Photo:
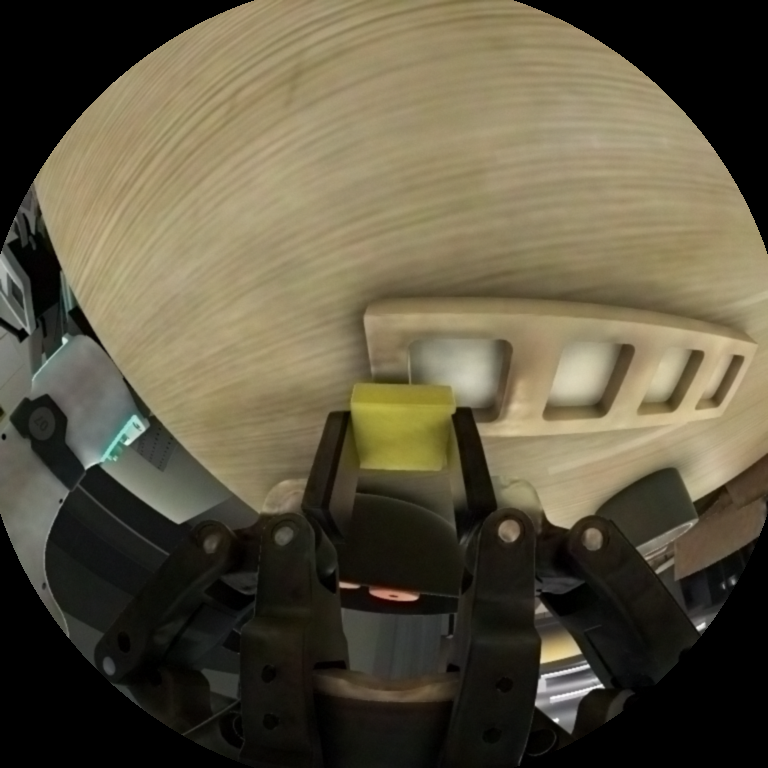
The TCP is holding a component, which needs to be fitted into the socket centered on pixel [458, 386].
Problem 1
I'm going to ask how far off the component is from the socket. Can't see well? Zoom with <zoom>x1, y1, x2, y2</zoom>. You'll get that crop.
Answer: <zoom>200, 210, 550, 560</zoom>
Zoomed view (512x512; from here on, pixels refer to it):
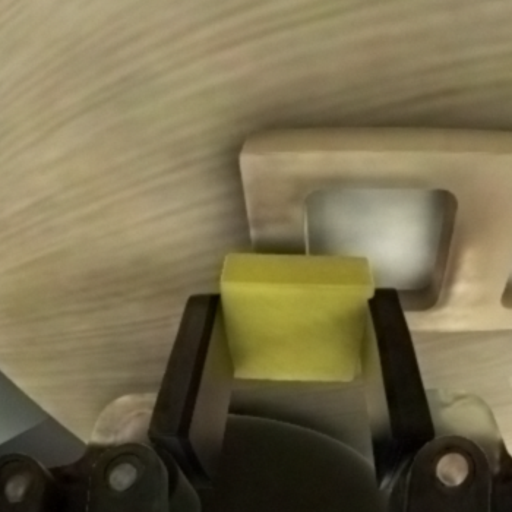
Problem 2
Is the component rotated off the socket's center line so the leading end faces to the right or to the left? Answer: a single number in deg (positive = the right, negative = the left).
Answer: -4.0
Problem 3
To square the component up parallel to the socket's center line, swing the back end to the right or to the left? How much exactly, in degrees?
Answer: left, 4.0°
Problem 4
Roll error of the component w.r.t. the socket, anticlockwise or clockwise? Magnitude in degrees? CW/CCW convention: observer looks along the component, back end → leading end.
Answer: clockwise, 5.2°
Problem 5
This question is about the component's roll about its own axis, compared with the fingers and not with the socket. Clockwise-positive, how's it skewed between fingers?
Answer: +5.9°
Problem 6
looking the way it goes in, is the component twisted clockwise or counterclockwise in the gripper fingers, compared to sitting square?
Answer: clockwise
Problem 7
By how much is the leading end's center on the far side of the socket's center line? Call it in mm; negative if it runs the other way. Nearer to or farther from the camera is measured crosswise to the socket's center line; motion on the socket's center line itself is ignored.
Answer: 9
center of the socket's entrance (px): [378, 258]
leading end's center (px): [295, 305]
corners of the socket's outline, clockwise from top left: [301, 189], [460, 190], [435, 311], [308, 312]
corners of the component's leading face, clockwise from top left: [226, 250], [369, 254], [350, 349], [234, 346]
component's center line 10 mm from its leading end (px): [294, 337]
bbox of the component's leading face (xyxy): [226, 250, 369, 349]
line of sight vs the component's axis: 44.1°
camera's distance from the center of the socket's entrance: 9.5 cm
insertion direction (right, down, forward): [0.12, -0.62, 0.77]
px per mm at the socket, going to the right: 4.3
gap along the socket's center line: 7 mm
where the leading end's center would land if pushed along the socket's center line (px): [297, 286]
